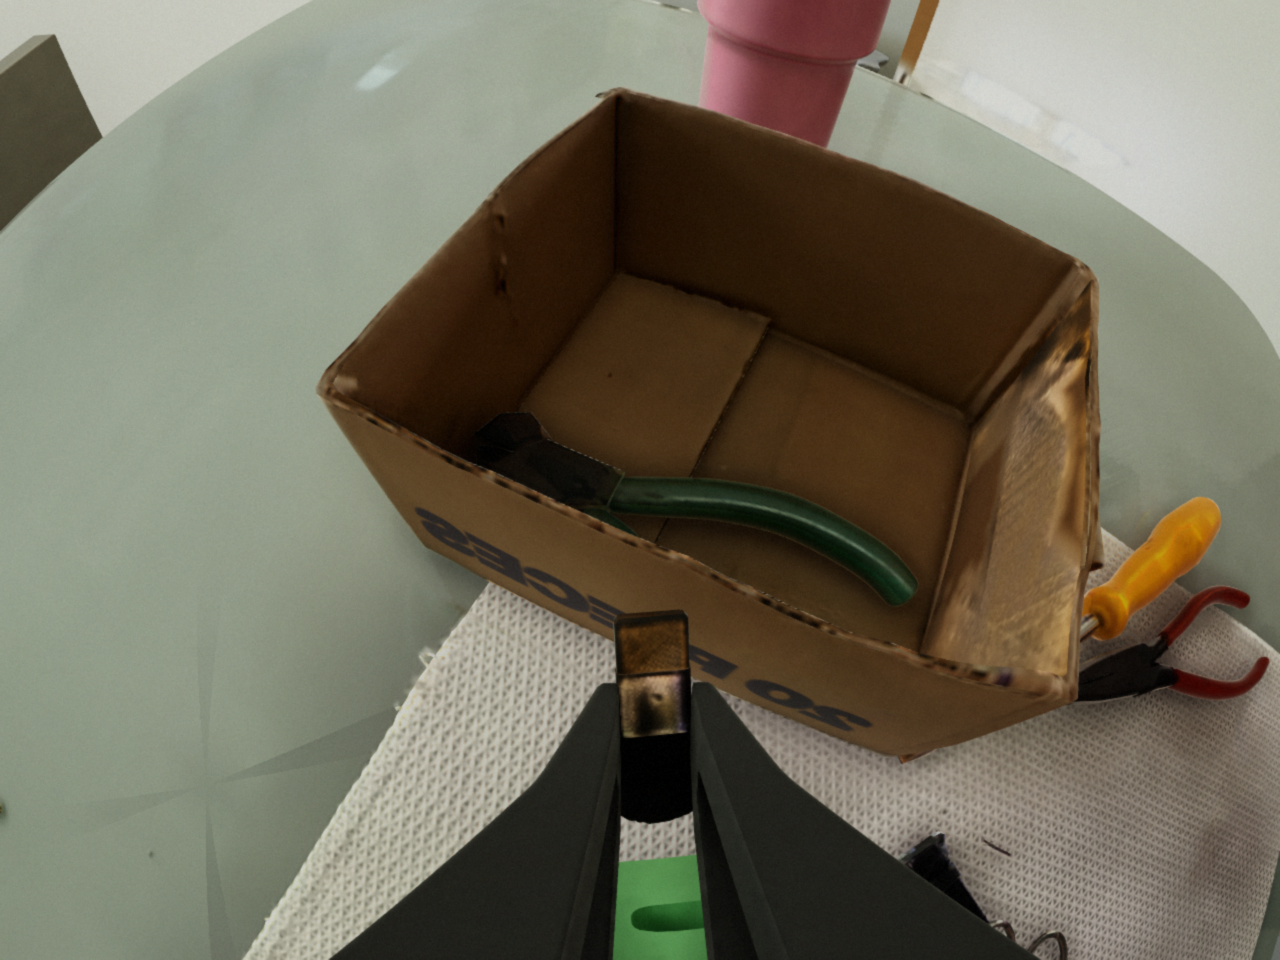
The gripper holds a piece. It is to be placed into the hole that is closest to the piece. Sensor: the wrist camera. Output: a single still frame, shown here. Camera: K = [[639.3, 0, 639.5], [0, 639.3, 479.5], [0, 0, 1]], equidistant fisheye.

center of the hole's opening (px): [687, 915]
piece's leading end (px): [659, 817]
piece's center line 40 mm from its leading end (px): [651, 619]
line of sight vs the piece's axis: 52 deg
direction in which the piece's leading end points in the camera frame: [0.04, 0.99, 0.14]
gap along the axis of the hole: 26 mm
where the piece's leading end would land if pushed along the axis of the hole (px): [659, 911]
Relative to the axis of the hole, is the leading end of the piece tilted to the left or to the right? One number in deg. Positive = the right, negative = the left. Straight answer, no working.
1
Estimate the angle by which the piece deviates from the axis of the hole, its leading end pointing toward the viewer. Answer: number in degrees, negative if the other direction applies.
0
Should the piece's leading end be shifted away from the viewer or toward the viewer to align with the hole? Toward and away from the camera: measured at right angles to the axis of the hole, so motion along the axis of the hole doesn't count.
toward
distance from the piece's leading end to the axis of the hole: 6 mm
